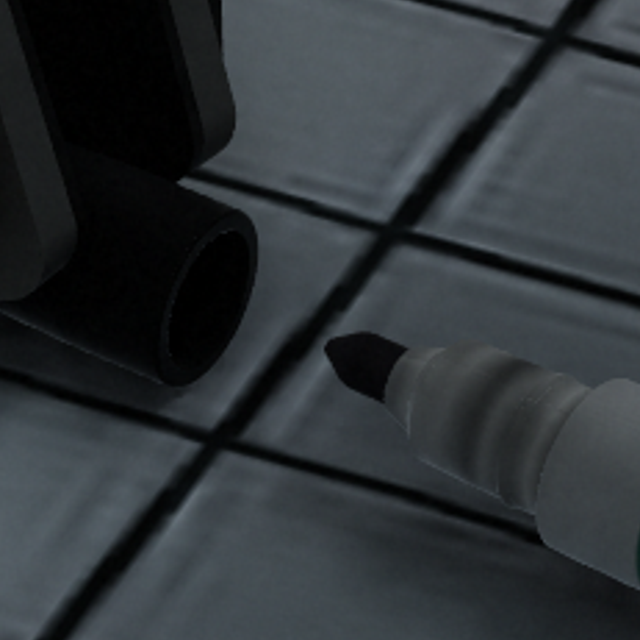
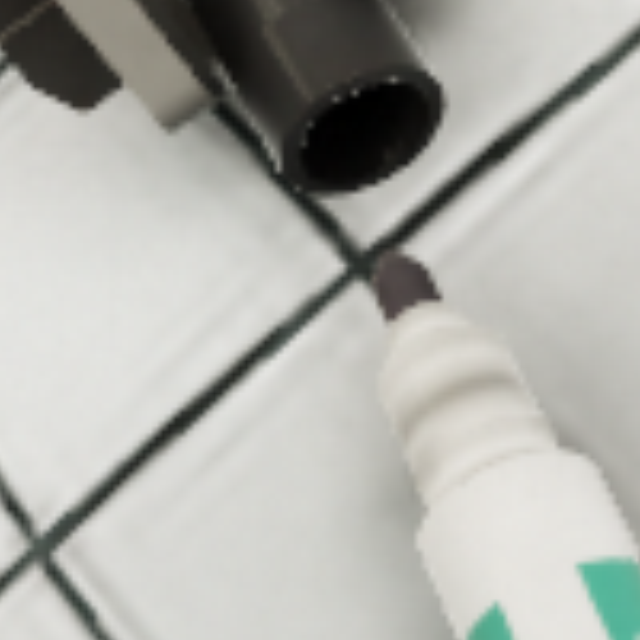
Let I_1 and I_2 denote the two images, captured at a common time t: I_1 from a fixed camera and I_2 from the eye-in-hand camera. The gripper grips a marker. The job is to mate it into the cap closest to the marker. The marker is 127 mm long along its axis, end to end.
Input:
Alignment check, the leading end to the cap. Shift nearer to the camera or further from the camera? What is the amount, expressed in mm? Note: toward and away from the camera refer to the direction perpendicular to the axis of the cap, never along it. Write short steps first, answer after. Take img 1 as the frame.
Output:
Img 1: leading end at (327, 345), cap at (208, 300)
Img 2: leading end at (387, 252), cap at (365, 134)
Let g be the gap along the axis, d the offset away from img 1's camera, and s the offset downward in img 1
s ≈ -0.4 mm
In img 1 it looks 10.4 mm out along the axis: 0.91 g + 0.42 d = 10.4
In img 2 it looks -3.4 mm across the axis (right is positive): 0.84 d - 0.54 s = -3.4
Solving: g = 13.4 mm, d = -4.3 mm
Answer: Further, 4.3 mm
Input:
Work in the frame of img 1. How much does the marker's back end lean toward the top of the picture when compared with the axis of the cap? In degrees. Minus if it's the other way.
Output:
-1
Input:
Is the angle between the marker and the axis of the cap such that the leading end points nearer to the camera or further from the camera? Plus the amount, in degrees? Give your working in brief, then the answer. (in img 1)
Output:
If it were straight, the marker would be seen about 66° from end-on
It's seen about 62° from end-on
Its back end leans 66 - 62 = 4° nearer to the camera, so its leading end points further from the camera
Answer: Further, 4°
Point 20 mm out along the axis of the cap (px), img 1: (412, 385)
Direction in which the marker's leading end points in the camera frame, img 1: [-0.77, -0.40, 0.50]
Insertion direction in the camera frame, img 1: [-0.81, -0.39, 0.44]
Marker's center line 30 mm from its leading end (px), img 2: (526, 549)
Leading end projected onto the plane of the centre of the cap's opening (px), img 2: (320, 139)
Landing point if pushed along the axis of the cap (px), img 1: (190, 287)
